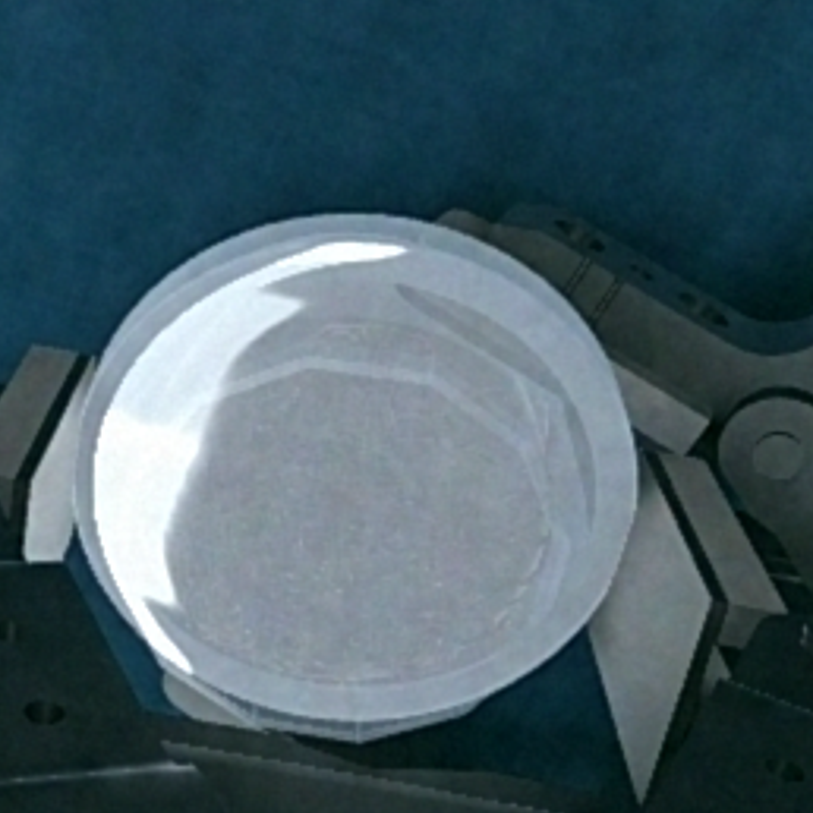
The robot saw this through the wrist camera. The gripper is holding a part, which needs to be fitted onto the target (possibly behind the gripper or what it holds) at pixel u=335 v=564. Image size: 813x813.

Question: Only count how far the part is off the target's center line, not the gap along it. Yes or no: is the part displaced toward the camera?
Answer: Yes

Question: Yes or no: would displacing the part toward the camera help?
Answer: No

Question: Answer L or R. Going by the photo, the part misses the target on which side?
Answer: R

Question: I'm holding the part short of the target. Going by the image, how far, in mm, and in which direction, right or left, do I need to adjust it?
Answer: 1 mm, left
